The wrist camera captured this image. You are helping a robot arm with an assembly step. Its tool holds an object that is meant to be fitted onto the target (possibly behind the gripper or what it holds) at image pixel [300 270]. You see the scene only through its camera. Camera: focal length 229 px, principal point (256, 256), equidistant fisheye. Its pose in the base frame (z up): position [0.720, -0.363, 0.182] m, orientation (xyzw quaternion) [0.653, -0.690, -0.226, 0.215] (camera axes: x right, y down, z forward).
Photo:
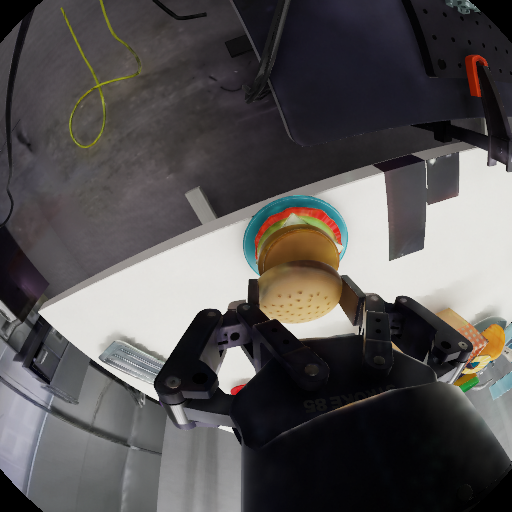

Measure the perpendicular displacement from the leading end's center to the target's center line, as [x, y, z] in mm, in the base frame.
[8.0, -3.6, 0.0]

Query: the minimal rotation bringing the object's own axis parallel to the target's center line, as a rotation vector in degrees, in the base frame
[0, 10, 0]

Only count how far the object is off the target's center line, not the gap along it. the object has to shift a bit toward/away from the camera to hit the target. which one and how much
toward, 7.0 mm

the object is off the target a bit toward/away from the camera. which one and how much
away, 7.0 mm

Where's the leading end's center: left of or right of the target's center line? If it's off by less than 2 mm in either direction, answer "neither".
left

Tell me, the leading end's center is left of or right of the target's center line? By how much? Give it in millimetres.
5.3 mm left

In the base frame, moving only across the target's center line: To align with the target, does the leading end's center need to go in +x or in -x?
+x

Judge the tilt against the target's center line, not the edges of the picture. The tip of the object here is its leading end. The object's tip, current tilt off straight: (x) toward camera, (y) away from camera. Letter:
x

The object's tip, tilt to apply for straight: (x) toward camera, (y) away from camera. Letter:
y
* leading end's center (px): (297, 288)
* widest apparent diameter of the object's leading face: 87 px
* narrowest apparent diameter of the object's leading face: 50 px
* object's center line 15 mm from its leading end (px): (299, 305)
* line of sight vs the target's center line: 41 degrees
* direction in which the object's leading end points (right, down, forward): [-0.02, -0.73, 0.69]
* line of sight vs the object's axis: 56 degrees
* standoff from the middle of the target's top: 11.9 mm
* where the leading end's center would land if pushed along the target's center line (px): (295, 278)
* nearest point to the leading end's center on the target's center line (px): (302, 280)
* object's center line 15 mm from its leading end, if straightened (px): (300, 303)
